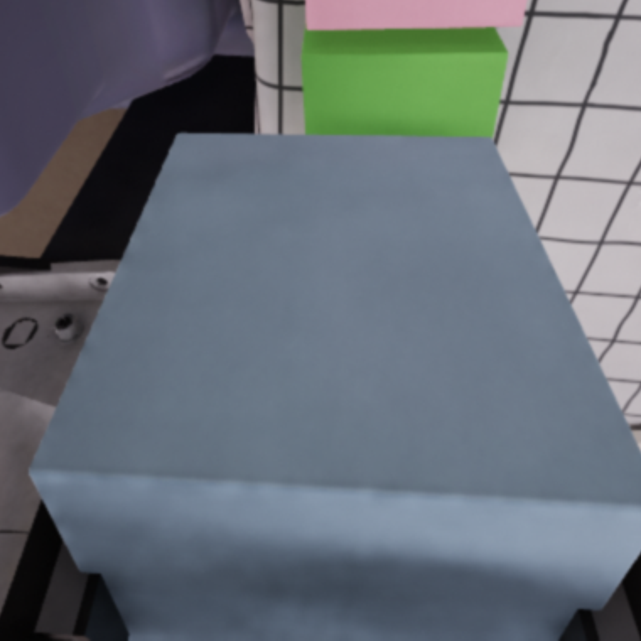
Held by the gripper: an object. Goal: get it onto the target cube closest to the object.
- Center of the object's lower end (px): (329, 248)
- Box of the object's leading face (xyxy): [176, 131, 492, 341]
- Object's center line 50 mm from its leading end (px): (330, 462)
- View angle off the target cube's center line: 34 degrees
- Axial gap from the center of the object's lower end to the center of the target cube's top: 71.2 mm
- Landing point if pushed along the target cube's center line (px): (333, 94)
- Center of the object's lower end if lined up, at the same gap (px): (424, 261)
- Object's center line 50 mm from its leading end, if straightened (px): (323, 470)

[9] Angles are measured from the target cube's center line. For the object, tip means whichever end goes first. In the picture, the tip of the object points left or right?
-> left

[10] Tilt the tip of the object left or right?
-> Right

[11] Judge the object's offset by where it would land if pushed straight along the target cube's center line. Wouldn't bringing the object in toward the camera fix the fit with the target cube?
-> No

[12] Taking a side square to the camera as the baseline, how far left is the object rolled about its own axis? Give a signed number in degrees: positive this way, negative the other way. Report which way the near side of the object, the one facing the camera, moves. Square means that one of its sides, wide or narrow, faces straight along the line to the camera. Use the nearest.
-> -1

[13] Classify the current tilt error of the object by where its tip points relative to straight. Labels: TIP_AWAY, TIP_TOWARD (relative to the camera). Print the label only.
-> TIP_AWAY

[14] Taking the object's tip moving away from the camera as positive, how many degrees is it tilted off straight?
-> 4°

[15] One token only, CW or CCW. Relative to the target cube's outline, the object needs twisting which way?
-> CCW

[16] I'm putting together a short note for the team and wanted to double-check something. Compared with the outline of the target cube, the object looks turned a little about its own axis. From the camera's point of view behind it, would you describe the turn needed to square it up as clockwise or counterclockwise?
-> Counterclockwise
